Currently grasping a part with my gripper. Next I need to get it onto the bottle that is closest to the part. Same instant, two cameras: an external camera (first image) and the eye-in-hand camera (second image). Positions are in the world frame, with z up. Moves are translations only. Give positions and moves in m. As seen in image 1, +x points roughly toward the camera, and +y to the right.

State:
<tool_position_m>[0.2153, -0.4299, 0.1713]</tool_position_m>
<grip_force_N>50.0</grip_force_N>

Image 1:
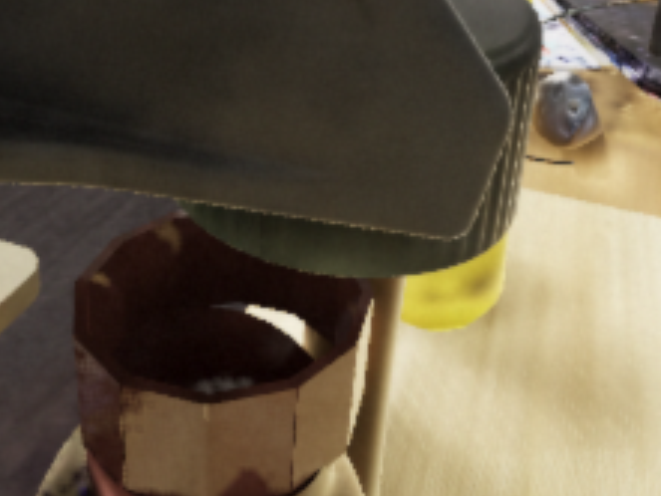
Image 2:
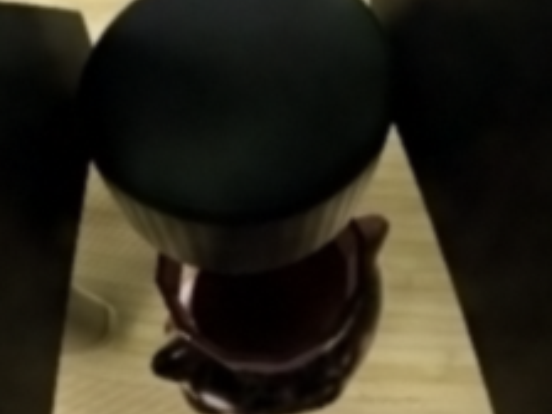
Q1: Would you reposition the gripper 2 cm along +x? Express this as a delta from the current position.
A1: [0.0200, 0.0000, 0.0000]
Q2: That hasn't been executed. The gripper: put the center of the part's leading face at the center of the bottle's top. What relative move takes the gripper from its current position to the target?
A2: [-0.0017, -0.0126, -0.0175]
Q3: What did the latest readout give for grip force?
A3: 50.0 N
